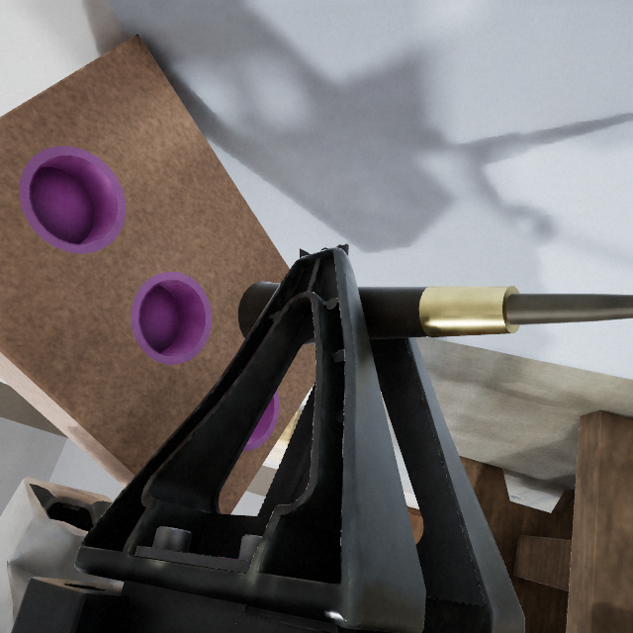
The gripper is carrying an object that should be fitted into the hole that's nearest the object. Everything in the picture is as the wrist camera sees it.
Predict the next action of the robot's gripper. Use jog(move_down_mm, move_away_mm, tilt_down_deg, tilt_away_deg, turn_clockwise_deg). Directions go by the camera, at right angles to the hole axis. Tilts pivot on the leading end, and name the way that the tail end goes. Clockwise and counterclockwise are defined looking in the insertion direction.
jog(-0.4, -4.5, -1, 1, 0)
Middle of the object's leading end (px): [259, 315]
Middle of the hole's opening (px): [173, 318]
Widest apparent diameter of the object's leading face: 63 px
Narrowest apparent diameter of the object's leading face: 48 px
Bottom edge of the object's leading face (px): [261, 347]
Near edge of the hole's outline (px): [138, 319]
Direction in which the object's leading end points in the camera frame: [-0.73, 0.02, 0.68]

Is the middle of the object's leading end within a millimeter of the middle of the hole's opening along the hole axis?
No
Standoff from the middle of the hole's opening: 35.0 mm
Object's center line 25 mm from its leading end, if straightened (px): [328, 312]
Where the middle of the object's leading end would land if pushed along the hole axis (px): [186, 318]
